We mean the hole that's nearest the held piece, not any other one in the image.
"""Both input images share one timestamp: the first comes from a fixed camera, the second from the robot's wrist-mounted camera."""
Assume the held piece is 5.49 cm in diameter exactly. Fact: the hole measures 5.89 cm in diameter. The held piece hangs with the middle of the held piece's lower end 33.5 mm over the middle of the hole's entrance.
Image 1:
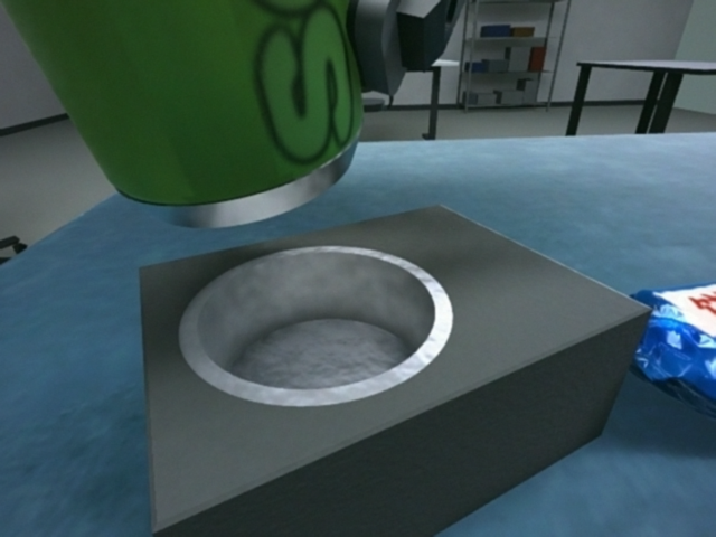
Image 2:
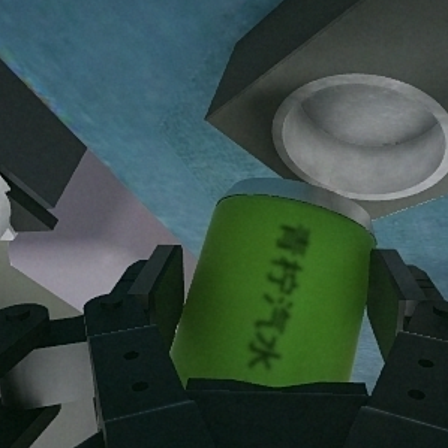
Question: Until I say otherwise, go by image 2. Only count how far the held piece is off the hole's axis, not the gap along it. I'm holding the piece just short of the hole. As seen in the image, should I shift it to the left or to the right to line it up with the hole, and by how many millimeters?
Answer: To the right, 15.9 mm
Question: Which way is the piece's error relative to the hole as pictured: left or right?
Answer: Left
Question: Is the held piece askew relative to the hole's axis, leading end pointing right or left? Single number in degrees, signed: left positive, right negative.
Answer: -1
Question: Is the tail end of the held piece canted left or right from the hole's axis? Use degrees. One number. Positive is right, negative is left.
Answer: -1
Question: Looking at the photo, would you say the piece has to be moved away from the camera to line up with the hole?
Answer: Yes
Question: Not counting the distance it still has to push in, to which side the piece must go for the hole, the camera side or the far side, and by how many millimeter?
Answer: To the far side, 0.7 mm.
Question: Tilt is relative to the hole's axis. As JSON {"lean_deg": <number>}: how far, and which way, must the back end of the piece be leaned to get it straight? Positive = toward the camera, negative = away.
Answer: {"lean_deg": 14}
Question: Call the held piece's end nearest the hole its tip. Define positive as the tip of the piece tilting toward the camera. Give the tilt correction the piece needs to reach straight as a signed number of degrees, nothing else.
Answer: -14
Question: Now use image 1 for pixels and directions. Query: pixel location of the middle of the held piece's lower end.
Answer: (250, 166)
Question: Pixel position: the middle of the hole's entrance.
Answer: (318, 303)
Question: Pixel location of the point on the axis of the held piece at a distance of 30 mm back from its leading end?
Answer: (199, 16)
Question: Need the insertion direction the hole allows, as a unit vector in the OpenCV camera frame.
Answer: [0.02, 0.87, 0.48]
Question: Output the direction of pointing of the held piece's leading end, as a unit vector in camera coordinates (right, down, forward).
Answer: [0.13, 0.74, 0.66]
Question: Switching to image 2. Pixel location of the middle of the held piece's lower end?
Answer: (299, 209)
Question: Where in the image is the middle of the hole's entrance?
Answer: (360, 145)
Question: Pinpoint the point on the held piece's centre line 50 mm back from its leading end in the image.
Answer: (261, 356)
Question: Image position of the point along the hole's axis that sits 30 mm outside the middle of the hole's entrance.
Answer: (347, 211)
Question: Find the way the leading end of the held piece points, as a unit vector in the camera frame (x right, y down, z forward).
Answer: [0.26, -0.92, 0.28]
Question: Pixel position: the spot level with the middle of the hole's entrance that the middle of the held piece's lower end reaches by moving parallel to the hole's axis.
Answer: (318, 136)
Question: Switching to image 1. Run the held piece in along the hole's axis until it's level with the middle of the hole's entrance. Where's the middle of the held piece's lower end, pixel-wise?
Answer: (268, 289)
